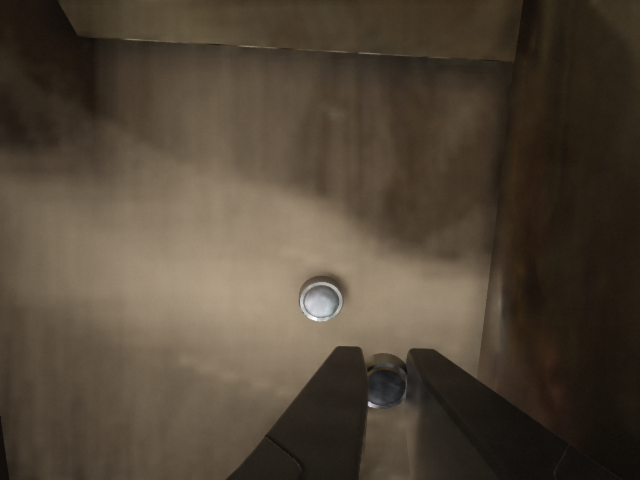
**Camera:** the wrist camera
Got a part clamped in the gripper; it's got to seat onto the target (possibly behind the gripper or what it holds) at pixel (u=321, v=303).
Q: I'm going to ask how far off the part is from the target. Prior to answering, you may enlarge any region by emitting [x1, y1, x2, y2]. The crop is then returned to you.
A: [280, 210, 500, 430]
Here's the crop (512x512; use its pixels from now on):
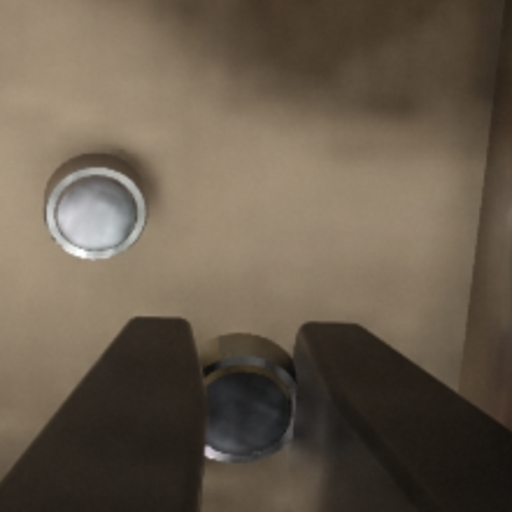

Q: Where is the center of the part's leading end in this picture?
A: (236, 387)

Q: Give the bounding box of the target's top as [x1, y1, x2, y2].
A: [44, 168, 147, 263]

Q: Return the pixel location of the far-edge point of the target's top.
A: (102, 263)

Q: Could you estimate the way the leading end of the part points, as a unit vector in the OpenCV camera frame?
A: [-0.01, -0.33, 0.94]

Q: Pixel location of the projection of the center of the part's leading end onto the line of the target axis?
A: (102, 365)

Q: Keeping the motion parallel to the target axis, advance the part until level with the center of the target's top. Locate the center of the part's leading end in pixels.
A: (206, 235)

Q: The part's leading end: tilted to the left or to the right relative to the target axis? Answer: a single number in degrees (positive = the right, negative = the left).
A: 0

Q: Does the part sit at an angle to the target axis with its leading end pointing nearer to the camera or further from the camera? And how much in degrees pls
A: 0°

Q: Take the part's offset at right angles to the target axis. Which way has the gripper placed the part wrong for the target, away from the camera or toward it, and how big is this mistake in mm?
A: Away from the camera, 2.9 mm.

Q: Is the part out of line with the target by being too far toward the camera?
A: No
